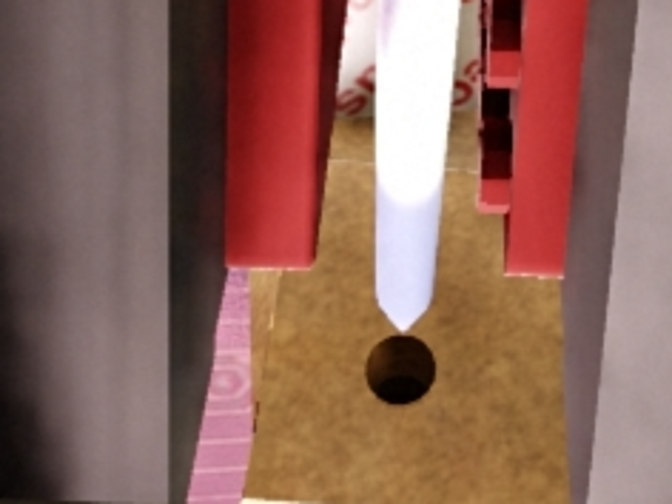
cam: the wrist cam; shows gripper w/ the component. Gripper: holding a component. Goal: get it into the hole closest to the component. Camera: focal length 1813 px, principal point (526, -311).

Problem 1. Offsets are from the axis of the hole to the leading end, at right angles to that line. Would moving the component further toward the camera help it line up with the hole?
Yes
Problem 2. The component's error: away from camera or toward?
Away from the camera.
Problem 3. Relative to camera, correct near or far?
Near
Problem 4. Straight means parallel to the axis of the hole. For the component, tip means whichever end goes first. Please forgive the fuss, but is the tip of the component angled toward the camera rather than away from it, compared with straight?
No
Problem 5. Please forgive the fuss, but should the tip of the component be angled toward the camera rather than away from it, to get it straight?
Yes
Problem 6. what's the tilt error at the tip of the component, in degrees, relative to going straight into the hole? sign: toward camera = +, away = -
-7.7°
